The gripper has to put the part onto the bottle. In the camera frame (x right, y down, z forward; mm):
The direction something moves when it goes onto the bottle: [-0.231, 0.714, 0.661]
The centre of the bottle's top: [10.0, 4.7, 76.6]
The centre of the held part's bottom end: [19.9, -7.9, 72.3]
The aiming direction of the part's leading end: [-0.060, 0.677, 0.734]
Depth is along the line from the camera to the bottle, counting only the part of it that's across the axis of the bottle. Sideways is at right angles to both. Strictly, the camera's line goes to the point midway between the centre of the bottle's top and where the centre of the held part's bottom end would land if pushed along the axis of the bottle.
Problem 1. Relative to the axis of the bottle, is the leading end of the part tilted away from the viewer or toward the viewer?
Away

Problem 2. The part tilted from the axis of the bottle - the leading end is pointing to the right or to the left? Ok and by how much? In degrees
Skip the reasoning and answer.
7° right

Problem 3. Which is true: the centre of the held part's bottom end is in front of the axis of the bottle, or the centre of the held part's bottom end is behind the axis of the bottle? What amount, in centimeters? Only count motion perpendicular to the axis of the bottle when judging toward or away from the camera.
0.78 cm behind

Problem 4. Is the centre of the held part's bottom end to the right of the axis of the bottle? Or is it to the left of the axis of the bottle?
Right
